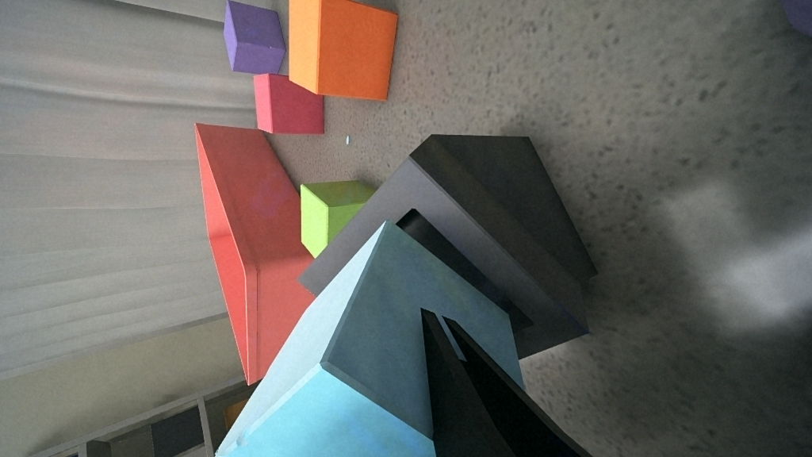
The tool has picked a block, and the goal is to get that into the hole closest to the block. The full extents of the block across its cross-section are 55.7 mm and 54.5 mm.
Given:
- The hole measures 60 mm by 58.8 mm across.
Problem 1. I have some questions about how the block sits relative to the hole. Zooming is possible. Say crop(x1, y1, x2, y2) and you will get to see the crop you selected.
crop(210, 47, 620, 457)
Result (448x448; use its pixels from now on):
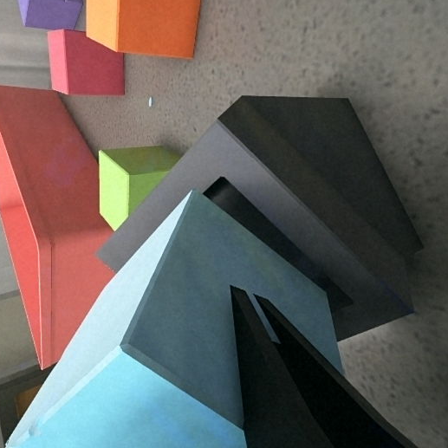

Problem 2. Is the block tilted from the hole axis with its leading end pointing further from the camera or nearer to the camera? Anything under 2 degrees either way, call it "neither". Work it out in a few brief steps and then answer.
If it were straight, the block would be seen about 49° from end-on
It's seen about 42° from end-on
Its back end leans 49 - 42 = 7° nearer to the camera, so its leading end points further from the camera
Answer: Further

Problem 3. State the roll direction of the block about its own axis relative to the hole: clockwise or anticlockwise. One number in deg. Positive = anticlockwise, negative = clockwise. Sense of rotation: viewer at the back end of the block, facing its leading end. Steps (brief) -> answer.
Across its leading end, its midline runs from [145, 241] to [269, 333]
Matched to the hole, that would run from [146, 239] to [267, 334]
So it's rolled about 2° anticlockwise
Answer: 2

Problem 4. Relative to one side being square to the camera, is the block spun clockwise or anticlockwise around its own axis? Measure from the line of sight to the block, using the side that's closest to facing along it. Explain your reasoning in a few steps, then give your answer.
Across its leading end, its midline runs from [145, 241] to [269, 333]
Square to the camera, that would run from [132, 271] to [289, 308]
So it's rolled about 29° clockwise
Answer: Clockwise

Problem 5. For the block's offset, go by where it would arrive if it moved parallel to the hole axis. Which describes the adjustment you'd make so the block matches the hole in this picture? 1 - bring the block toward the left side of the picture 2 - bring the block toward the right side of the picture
2

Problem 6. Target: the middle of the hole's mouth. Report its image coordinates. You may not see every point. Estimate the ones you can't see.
[230, 279]

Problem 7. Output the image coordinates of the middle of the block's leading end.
[210, 289]

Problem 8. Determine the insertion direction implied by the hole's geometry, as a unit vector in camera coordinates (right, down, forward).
[0.32, -0.48, 0.81]

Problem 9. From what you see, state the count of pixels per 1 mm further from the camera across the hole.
2.0

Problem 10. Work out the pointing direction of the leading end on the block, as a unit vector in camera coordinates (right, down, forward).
[0.14, -0.44, 0.89]

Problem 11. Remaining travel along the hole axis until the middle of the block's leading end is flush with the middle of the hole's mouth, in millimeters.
8.3 mm

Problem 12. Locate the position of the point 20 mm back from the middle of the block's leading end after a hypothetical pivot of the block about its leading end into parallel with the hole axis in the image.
[187, 336]

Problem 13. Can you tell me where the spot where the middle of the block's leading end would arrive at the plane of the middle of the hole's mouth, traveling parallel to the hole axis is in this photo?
[217, 273]
